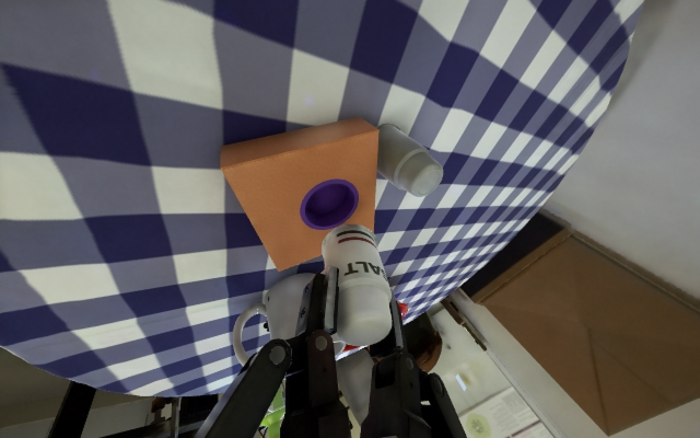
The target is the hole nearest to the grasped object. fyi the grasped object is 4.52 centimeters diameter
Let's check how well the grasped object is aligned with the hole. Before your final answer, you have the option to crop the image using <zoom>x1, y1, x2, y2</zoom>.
<zoom>260, 130, 480, 350</zoom>
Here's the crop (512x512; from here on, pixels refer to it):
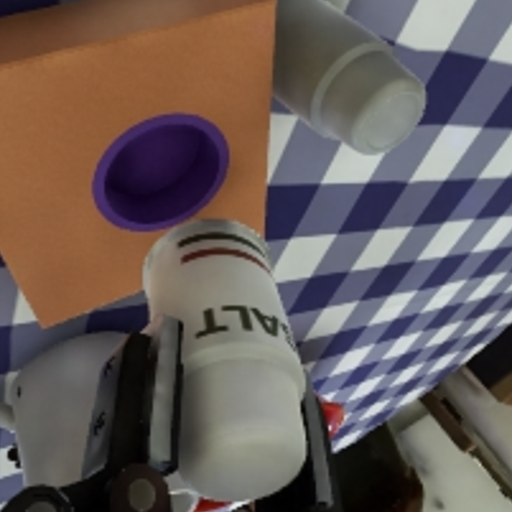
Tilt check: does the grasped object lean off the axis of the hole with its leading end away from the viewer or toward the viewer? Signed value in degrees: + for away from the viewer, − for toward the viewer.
18
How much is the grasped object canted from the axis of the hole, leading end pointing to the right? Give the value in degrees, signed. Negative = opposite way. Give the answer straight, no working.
12
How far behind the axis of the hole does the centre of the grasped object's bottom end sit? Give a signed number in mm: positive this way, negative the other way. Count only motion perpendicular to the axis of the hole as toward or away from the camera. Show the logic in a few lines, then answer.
Leading end at (208, 271), hole at (164, 177)
Gap along the axis ≈ 37.8 mm
Pushed straight in, it lands at (168, 203)
Its miss has a component of 24.6 px away from the viewer
Scale that way ≈ 1.83 px/mm
Offset = 24.6 / 1.83 = 13.4 mm
Final answer: 13.4
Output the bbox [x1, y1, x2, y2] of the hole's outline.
[104, 124, 219, 223]
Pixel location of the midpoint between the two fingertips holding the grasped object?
(219, 350)
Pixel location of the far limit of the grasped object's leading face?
(229, 314)
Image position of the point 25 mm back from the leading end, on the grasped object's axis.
(217, 323)
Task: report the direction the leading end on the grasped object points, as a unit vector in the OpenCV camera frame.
[-0.12, -0.51, 0.85]
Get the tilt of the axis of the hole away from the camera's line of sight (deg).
43
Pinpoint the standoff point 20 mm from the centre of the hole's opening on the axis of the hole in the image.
(184, 210)
